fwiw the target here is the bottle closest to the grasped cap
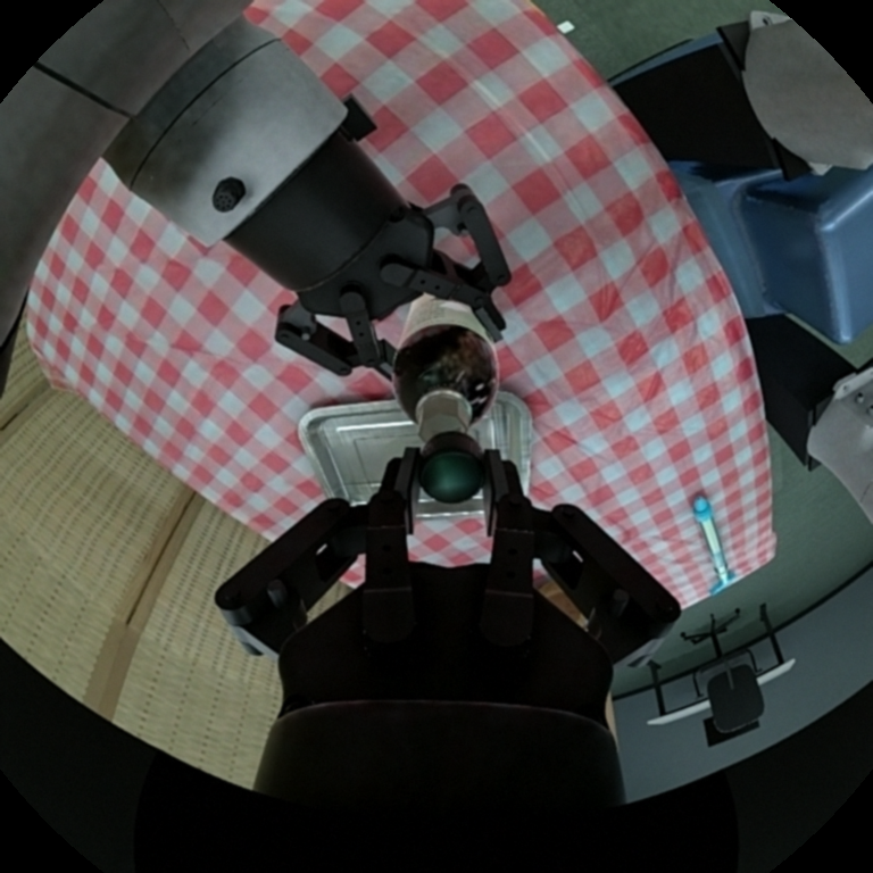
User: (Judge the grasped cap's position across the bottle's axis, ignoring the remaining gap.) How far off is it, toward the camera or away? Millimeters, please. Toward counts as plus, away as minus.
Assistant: -7.5 mm
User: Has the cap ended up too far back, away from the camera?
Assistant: Yes
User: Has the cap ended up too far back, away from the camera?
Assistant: Yes
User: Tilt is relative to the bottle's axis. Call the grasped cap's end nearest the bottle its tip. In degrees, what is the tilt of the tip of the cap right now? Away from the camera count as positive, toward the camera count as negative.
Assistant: +11°
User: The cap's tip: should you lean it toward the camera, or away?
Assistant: toward
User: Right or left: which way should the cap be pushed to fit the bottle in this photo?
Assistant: It should be pushed to the left.
